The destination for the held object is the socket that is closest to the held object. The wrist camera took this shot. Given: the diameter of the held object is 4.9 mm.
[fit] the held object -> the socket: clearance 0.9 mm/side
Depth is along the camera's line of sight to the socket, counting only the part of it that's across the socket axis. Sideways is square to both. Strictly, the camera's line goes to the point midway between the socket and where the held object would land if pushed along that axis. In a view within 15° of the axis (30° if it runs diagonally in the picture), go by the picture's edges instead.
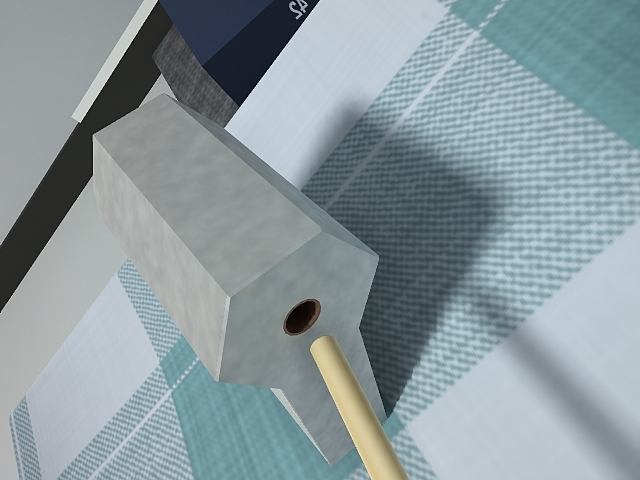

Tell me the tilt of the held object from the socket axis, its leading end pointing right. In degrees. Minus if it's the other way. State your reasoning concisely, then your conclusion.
Leading end at (322,343)
20 mm back along its center line: (372,443)
If it were straight, that would be at (398,424)
The difference has a component of 31.9 px left
At about 6.64 px/mm, that's 31.9 / 6.64 = 4.8 mm
Its tail end leans asin(4.8 / 20) = 14° that way, so its leading end points right
So: 14

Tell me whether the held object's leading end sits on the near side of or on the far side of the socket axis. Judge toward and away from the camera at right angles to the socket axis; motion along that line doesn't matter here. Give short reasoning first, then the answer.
Leading end at (322,343), socket at (302,317)
Gap along the axis ≈ 3.0 mm
Pushed straight in, it lands at (312,332)
Its miss has a component of 17.8 px to the far side
Scale that way ≈ 3.24 px/mm
Offset = 17.8 / 3.24 = 5.5 mm
So: far side

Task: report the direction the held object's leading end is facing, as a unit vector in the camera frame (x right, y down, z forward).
[-0.38, -0.64, 0.67]

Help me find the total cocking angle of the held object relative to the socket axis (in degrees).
14°
